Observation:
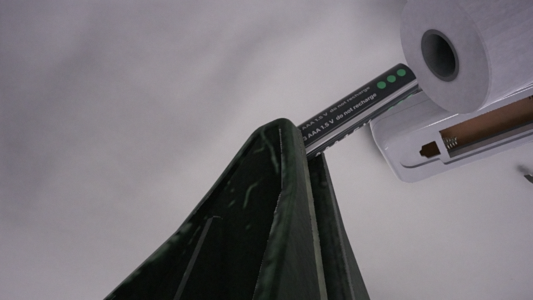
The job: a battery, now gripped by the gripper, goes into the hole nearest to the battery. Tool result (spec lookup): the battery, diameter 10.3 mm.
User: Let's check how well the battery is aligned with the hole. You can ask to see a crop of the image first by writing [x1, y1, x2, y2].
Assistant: [260, 0, 500, 240]
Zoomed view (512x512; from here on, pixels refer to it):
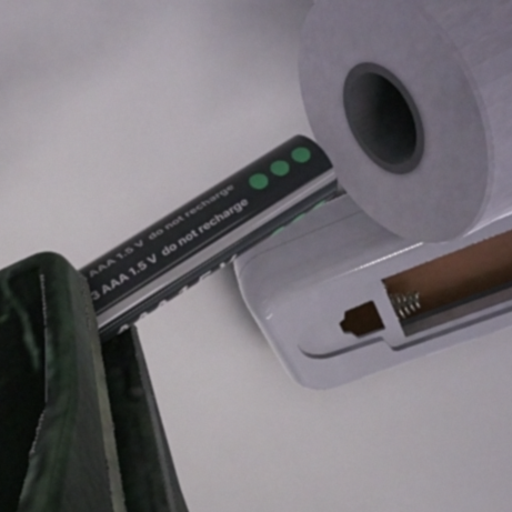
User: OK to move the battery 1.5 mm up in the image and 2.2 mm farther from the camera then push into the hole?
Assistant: No. Tilt the battery's tail end 5° up in the image, pivoting on its leading end. Then make that move, and push it straight in.
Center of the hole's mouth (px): (381, 119)
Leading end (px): (314, 164)
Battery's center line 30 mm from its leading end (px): (137, 276)
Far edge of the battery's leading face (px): (298, 172)
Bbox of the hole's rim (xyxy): [349, 72, 416, 164]
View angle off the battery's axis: 62°
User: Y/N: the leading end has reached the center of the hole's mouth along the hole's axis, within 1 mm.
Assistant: No
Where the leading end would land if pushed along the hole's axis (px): (394, 124)
